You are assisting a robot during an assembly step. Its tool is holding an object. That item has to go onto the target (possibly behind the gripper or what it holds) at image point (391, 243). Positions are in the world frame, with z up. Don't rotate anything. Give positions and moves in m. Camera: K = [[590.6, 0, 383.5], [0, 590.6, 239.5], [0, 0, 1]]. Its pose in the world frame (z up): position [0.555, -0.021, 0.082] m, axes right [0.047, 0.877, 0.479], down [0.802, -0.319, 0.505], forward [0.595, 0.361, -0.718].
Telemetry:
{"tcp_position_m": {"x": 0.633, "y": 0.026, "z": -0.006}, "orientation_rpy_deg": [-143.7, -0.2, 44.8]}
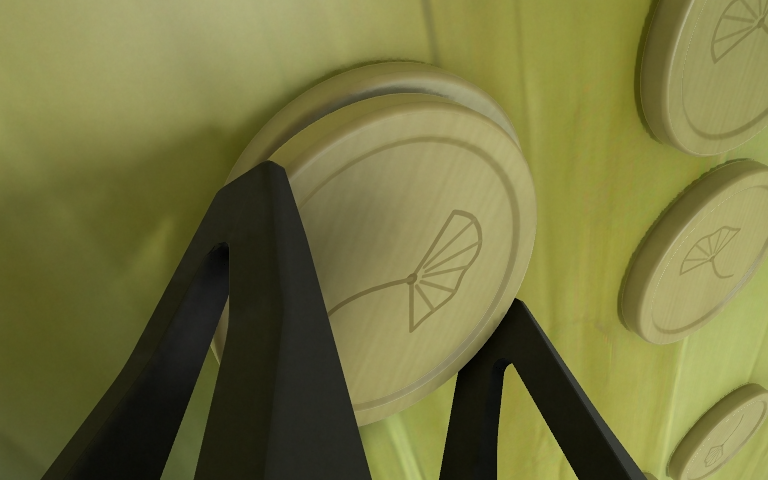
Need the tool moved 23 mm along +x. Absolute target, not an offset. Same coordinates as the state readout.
{"x": 0.656, "y": 0.026, "z": -0.006}
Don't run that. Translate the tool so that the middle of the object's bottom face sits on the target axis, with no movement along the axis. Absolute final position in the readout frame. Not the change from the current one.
{"x": 0.631, "y": 0.031, "z": -0.006}
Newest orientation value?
[-143.7, -0.2, 44.8]
